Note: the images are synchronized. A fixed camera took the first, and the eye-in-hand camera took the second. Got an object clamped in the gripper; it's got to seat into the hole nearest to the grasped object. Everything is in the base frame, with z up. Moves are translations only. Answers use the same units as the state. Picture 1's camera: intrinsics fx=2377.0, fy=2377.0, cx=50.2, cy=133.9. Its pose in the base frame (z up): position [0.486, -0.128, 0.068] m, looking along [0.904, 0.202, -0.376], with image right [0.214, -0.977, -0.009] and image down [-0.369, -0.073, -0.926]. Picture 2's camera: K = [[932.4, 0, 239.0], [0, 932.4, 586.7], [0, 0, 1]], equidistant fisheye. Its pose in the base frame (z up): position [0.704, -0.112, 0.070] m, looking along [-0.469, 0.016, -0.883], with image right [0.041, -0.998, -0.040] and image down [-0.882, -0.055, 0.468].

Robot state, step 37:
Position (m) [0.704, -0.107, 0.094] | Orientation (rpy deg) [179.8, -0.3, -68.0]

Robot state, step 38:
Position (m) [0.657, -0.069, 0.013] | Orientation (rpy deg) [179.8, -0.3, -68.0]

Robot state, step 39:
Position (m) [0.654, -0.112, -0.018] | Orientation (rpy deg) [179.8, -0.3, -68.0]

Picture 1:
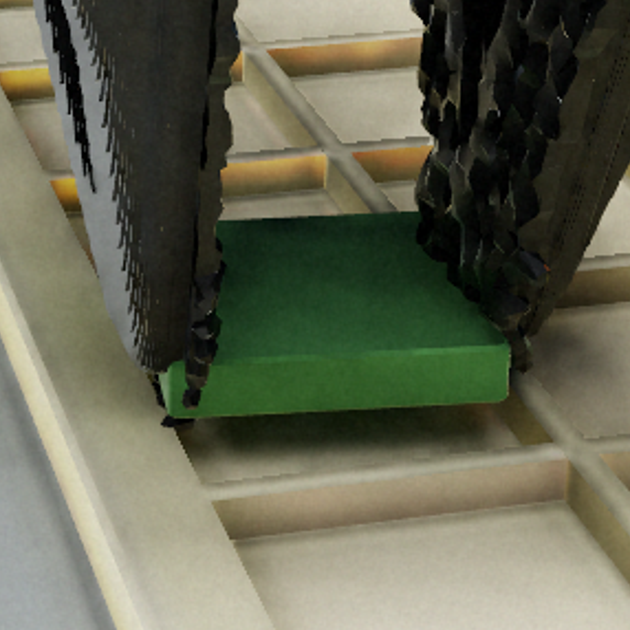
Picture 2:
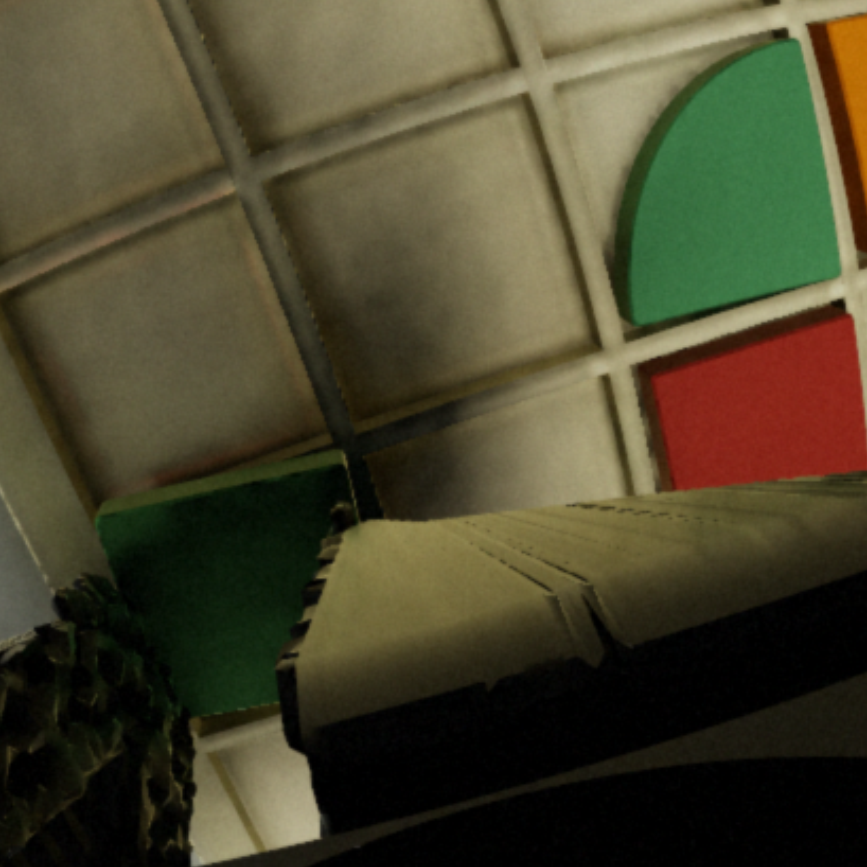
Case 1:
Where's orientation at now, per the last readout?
[179.8, -0.3, -68.0]
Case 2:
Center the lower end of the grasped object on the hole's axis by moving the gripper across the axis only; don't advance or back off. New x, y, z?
[0.650, -0.114, -0.018]
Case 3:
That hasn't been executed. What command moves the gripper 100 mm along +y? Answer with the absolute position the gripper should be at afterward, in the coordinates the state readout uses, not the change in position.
[0.654, -0.012, -0.018]
